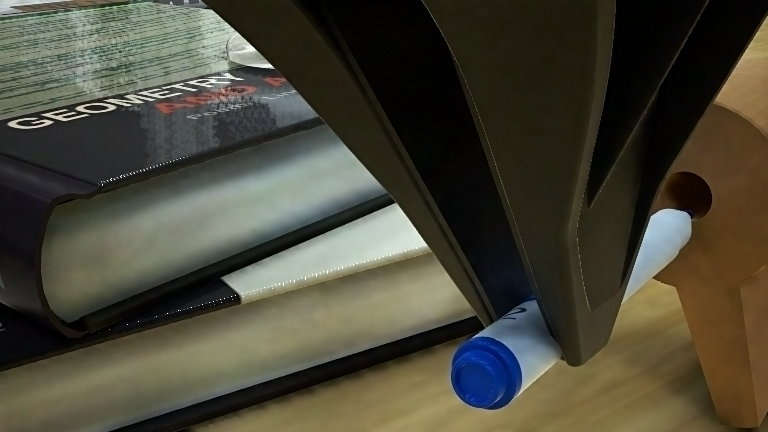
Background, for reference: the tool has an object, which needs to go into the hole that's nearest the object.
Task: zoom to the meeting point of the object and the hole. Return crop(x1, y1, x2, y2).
crop(610, 120, 760, 270)
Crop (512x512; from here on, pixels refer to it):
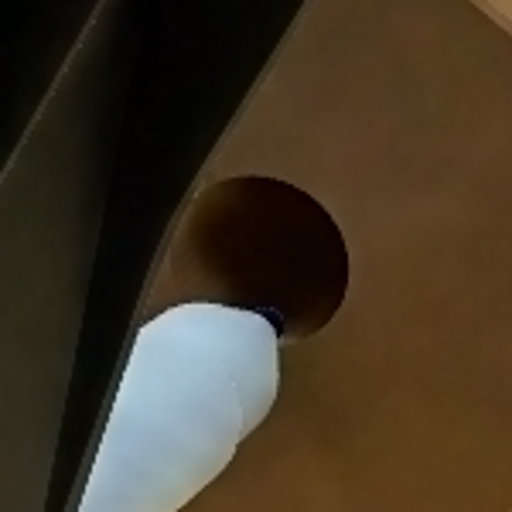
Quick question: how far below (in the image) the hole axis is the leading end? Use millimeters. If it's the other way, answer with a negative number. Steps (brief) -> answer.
Leading end at [269, 322], hole at [257, 262]
Gap along the axis ≈ 0.6 mm
Pushed straight in, it lands at [272, 319]
Its miss has a component of 53.2 px down in the image
Scale that way ≈ 14.64 px/mm
Offset = 53.2 / 14.64 = 3.6 mm
Answer: 3.6
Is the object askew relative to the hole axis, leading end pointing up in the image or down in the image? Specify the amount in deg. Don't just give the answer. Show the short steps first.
Leading end at [269, 322]
30 mm back along its center line: [109, 447]
If it were straight, that would be at [96, 475]
The difference has a component of 30.3 px up in the image
At about 16.22 px/mm, that's 30.3 / 16.22 = 1.9 mm
Its back end leans asin(1.9 / 30) = 4° that way, so its leading end points down in the image
Answer: Down, 4°
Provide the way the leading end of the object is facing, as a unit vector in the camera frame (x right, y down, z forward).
[0.57, -0.24, 0.79]
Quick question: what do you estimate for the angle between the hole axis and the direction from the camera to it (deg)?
25°
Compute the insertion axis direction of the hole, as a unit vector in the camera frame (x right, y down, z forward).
[0.59, -0.29, 0.76]
